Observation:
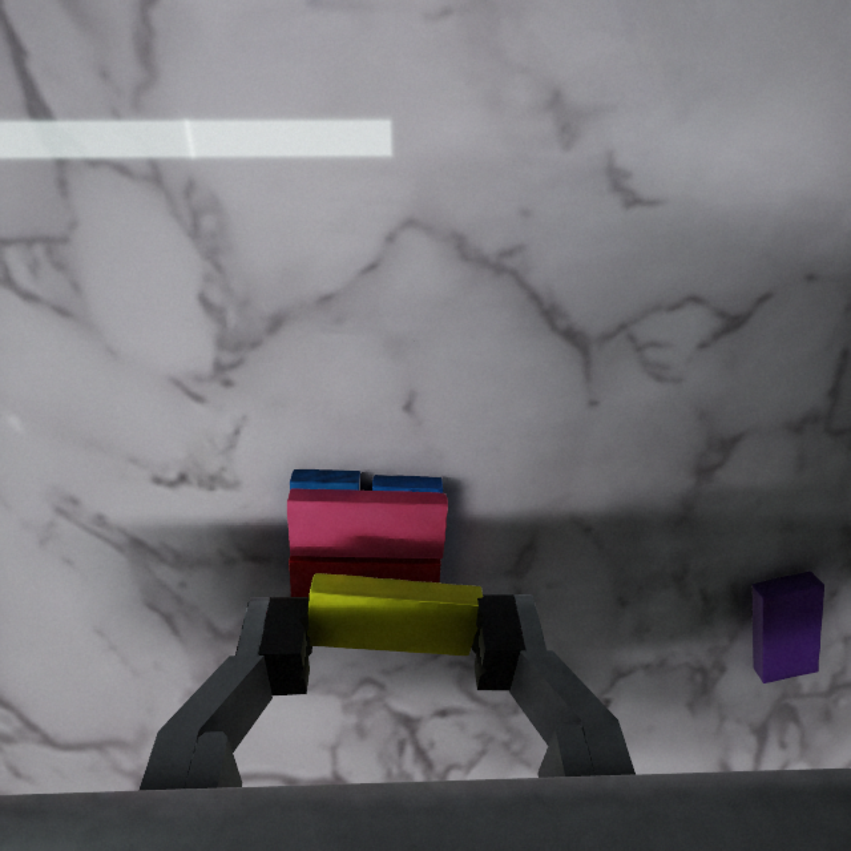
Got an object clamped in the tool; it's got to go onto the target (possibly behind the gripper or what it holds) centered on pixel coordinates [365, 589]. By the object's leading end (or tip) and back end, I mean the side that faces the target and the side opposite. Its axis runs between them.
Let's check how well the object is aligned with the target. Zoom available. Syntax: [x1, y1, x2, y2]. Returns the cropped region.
[190, 440, 520, 770]
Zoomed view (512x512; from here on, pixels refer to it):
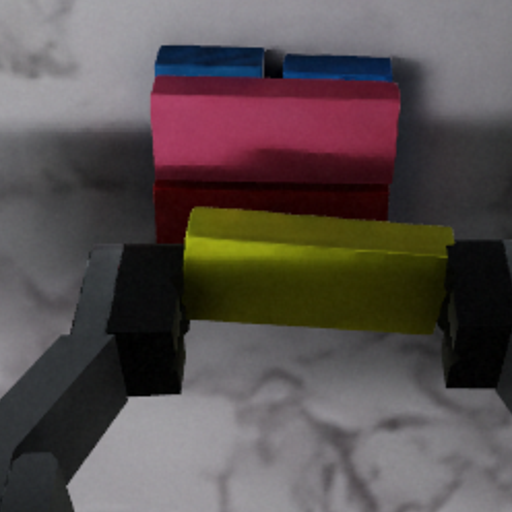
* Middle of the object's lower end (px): x=316, y=256
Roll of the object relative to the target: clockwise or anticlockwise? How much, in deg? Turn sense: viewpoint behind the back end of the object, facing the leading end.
Clockwise, 6°
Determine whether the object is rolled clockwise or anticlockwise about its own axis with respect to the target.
Clockwise
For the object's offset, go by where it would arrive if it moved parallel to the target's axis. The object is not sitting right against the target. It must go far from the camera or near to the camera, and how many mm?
Far from the camera, by 8.4 mm.
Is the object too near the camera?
Yes
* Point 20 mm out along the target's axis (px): x=265, y=317
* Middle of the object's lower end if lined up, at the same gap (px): x=267, y=291
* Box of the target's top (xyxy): [151, 188, 391, 271]
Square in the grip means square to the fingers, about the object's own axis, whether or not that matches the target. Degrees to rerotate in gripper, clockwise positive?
-7°
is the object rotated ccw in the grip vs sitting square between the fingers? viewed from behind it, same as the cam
no
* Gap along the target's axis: 14.4 mm
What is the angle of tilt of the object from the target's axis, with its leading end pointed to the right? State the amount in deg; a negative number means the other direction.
-1
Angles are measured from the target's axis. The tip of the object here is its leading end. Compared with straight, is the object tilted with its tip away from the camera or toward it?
It's tilted with its tip toward the camera.
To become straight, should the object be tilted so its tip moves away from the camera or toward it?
It should be tilted so its tip moves away from the camera.
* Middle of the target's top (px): x=271, y=231
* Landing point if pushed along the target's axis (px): x=317, y=197
